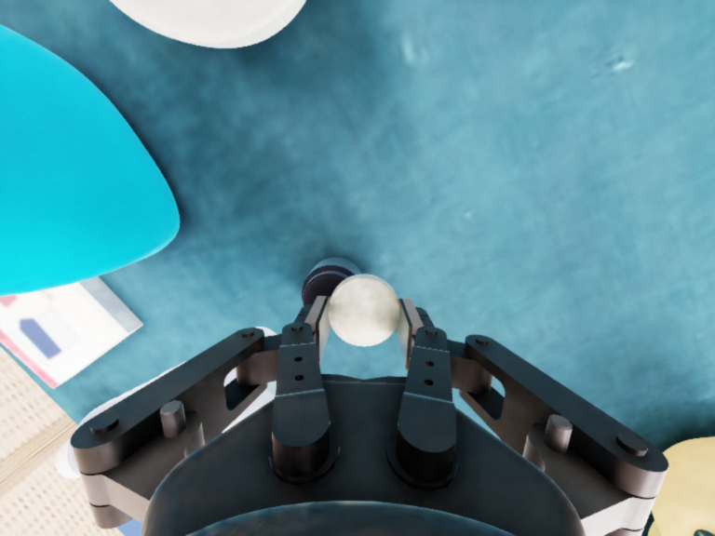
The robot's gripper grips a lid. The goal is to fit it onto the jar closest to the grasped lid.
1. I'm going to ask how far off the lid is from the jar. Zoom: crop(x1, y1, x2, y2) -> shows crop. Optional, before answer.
crop(280, 200, 480, 400)
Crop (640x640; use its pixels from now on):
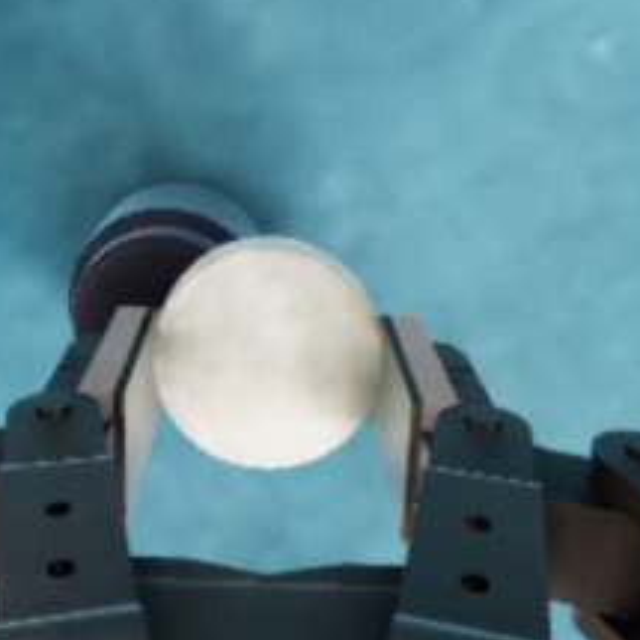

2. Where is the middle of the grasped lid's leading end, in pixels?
[267, 342]

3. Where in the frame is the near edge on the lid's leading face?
[288, 237]

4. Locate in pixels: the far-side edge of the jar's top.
[146, 406]

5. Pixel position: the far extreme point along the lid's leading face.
[248, 442]

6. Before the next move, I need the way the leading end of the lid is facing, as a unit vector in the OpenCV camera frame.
[0.03, -0.19, 0.98]

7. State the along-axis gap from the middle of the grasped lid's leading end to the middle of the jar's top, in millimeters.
5

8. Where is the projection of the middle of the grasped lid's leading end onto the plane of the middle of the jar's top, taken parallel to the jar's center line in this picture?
[268, 330]

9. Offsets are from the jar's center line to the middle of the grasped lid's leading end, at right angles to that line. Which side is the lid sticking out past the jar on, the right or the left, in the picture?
right

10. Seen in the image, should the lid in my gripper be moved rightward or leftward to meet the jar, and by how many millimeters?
Leftward, 20 mm

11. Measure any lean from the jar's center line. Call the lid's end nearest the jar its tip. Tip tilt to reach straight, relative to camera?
4.6° toward the camera.

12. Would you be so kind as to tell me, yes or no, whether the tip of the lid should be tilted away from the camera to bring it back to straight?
No

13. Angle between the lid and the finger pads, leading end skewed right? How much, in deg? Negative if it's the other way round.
0.3

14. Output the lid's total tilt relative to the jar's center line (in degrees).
4.7
